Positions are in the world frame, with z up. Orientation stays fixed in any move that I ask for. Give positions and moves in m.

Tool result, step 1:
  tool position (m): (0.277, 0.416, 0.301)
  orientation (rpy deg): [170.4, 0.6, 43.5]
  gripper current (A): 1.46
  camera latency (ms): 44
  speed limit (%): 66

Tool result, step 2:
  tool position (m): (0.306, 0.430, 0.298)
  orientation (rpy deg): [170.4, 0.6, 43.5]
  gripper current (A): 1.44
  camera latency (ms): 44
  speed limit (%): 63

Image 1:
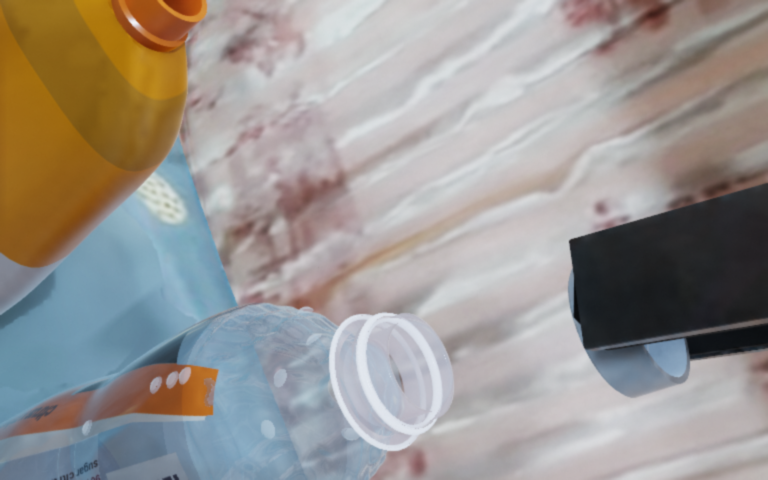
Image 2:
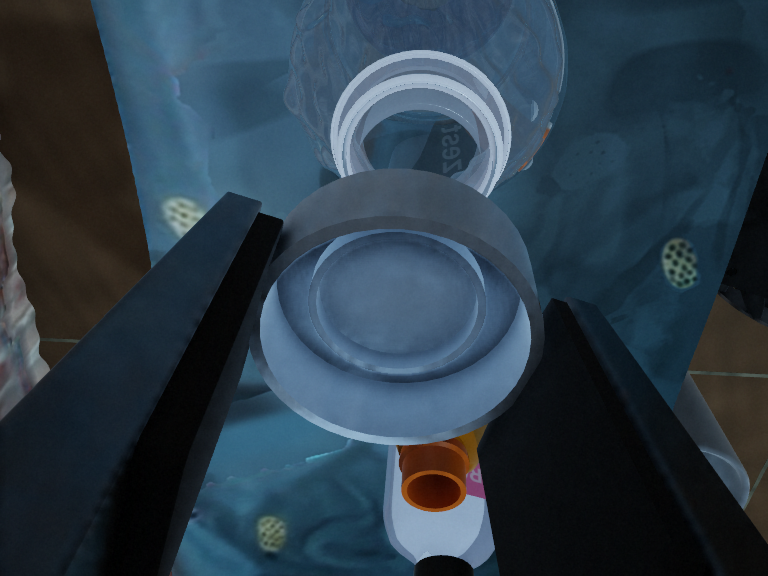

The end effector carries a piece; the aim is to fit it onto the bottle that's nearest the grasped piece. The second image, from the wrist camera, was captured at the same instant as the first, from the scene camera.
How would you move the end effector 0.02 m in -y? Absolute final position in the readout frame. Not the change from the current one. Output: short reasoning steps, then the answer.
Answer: Now at (0.306, 0.430, 0.298)
Move by (0.000, -0.020, 0.000)
x: 0.306 + 0.000 = 0.306
y: 0.430 - 0.020 = 0.410
z: 0.298 + 0.000 = 0.298
So: (0.306, 0.410, 0.298)
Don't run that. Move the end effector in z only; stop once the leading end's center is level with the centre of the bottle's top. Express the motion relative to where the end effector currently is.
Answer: (0.000, 0.000, -0.052)
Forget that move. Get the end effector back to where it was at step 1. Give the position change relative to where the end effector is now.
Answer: (-0.029, -0.014, 0.003)
